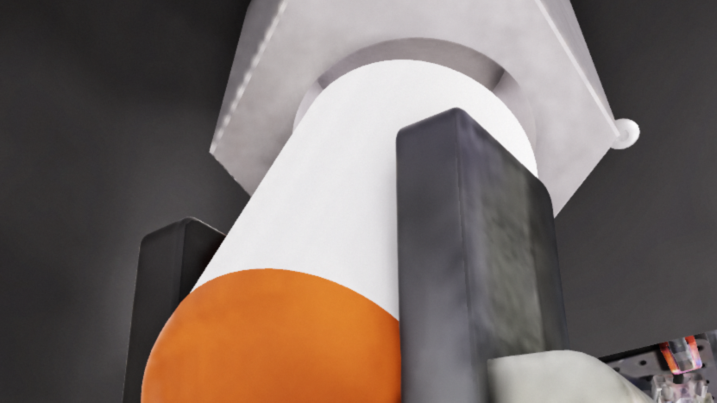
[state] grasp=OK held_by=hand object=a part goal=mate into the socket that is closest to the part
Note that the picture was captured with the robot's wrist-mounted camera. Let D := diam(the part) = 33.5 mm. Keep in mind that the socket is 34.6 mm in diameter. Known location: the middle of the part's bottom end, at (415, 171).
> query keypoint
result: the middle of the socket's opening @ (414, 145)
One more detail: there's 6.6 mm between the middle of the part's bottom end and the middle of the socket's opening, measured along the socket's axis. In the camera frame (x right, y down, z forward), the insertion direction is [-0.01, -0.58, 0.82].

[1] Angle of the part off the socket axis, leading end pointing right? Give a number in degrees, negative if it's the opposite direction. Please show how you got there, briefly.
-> Leading end at (415, 171)
30 mm back along its center line: (348, 303)
If it were straight, that would be at (424, 333)
The difference has a component of 73.6 px left
At about 9.14 px/mm, that's 73.6 / 9.14 = 8.1 mm
Its back end leans asin(8.1 / 30) = 16° that way, so its leading end points right
=> +16
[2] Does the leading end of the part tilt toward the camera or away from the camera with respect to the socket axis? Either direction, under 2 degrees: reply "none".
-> away
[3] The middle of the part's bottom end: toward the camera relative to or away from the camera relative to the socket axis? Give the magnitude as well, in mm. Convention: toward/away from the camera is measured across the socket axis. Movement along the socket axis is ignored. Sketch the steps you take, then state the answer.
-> Leading end at (415, 171), socket at (414, 145)
Gap along the axis ≈ 6.6 mm
Pushed straight in, it lands at (414, 144)
Its miss has a component of 1.2 px toward the camera
Scale that way ≈ 5.8 px/mm
Offset = 1.2 / 5.8 = 0.2 mm
=> toward, 0.2 mm
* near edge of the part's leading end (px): (414, 57)
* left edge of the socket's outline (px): (293, 151)
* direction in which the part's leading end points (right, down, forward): [0.26, -0.46, 0.85]
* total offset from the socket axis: 0.2 mm
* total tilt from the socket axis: 17 degrees
